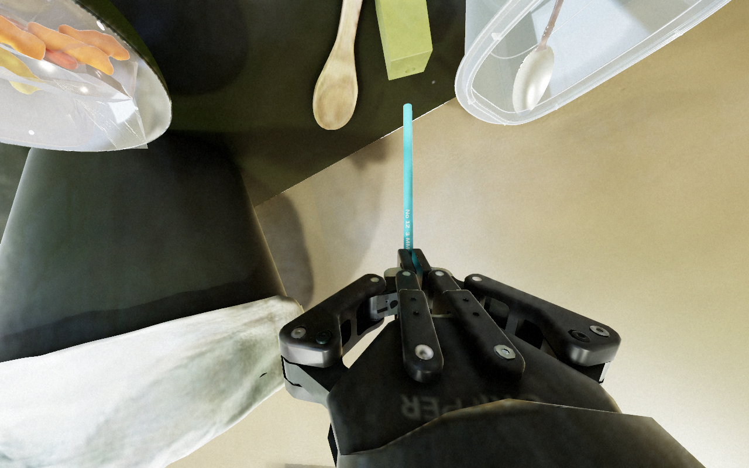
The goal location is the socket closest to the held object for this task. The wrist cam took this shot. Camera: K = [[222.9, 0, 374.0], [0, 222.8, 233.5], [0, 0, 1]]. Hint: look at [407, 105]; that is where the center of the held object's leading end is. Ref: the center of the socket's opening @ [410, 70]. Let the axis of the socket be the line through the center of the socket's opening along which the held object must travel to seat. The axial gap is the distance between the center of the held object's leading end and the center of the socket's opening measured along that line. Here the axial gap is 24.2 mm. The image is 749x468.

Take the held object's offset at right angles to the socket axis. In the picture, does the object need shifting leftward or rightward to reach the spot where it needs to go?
It needs shifting rightward.
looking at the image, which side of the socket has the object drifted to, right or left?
left
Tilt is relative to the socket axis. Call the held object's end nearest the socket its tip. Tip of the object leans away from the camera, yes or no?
Yes
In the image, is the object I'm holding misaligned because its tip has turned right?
Yes
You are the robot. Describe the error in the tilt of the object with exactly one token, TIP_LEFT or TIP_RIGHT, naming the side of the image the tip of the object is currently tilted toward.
TIP_RIGHT
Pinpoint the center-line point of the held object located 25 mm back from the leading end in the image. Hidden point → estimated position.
[407, 134]
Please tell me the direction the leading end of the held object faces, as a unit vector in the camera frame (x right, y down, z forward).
[0.01, -0.99, 0.11]
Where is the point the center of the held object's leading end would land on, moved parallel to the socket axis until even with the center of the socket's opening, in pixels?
[402, 72]
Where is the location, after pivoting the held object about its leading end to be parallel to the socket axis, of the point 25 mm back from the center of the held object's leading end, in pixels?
[412, 137]
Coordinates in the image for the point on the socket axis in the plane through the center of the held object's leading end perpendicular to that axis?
[415, 103]
